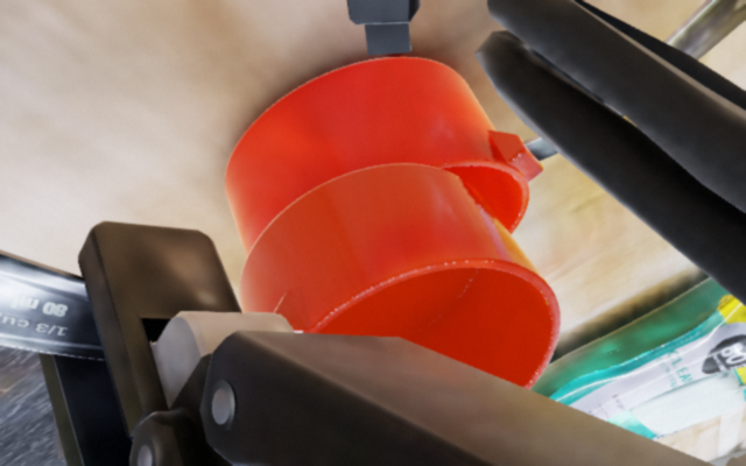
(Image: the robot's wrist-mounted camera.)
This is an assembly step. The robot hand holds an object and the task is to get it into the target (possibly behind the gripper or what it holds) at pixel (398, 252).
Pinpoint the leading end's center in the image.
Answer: (367, 266)

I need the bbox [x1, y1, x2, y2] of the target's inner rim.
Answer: [268, 166, 522, 323]

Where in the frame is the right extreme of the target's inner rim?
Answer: (523, 194)

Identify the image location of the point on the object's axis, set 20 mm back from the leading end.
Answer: (397, 331)

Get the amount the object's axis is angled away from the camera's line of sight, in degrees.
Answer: 48°

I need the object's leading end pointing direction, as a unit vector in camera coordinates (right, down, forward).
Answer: [-0.32, -0.65, 0.69]

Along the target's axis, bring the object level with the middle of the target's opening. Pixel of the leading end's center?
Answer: (350, 229)

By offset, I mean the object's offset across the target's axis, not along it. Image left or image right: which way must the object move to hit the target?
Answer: Image right

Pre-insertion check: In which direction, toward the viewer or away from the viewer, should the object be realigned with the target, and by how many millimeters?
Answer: Away from the viewer, 22 mm

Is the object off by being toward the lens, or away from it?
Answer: Toward the lens, 22 mm.

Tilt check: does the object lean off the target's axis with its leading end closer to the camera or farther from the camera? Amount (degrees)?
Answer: Farther, 17°

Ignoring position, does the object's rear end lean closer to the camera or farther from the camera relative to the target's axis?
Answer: Closer

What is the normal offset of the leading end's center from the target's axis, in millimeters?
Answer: 24 mm

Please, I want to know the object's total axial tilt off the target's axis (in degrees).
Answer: 17°
